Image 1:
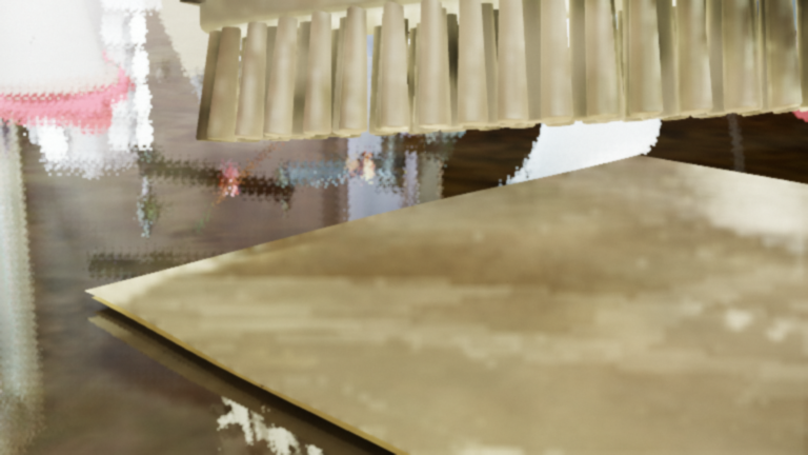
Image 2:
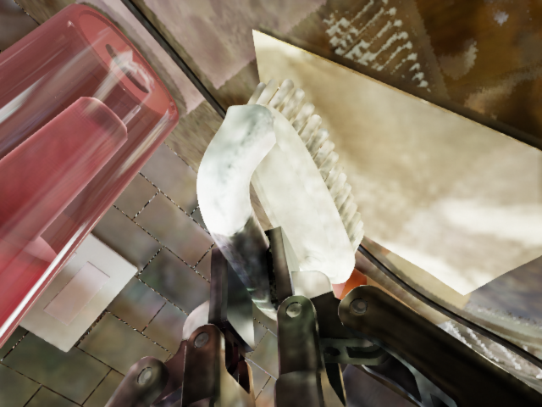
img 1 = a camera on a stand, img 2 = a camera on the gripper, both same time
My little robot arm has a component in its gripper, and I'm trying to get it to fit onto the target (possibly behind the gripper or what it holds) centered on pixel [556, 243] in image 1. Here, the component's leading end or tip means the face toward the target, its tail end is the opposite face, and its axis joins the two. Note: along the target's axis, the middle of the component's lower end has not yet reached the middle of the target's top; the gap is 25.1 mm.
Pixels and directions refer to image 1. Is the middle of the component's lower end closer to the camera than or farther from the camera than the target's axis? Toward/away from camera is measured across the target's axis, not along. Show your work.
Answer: Image 1: leading end at (495, 128), target at (556, 243)
Image 2: leading end at (314, 172), target at (381, 152)
Let g be the gap along the axis, d the offset away from image 1's camera, and s the offset to the right in image 1
s ≈ -11.3 mm
In image 1 it looks 18.3 mm out along the axis: 0.96 g + 0.29 d + 0.01 s = 18.3
In image 2 it looks 25.2 mm out along the axis: 0.83 g - 0.43 d + 0.36 s = 25.2
Solving: g = 25.1 mm, d = -19.6 mm
Final answer: closer
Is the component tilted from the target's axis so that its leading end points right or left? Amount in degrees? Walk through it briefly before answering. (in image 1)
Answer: Leading end at (495, 128)
10 mm back along its center line: (492, 66)
If it were straight, that would be at (497, 66)
The difference has a component of 5.0 px left
At about 6.22 px/mm, that's 5.0 / 6.22 = 0.8 mm
Its tail end leans asin(0.8 / 10) = 5° that way, so its leading end points right
Final answer: 5 degrees right
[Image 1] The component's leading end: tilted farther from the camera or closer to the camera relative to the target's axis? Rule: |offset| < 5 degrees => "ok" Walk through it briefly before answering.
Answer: If it were straight, the component would be seen about 79° from end-on
It's seen about 92° from end-on
Its tail end leans 92 - 79 = 13° farther from the camera, so its leading end points closer to the camera
Final answer: closer
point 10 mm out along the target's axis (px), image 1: (558, 191)
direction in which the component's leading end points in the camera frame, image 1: [0.05, 1.00, 0.06]
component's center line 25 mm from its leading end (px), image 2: (290, 208)
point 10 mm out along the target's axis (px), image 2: (370, 167)
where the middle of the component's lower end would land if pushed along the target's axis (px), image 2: (341, 137)
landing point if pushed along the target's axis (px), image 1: (490, 274)
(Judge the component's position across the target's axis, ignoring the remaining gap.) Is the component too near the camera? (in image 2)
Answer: No
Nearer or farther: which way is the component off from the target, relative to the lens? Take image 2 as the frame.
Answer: Farther
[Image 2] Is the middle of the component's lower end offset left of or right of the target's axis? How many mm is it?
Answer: 20.7 mm left
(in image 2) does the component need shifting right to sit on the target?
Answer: yes
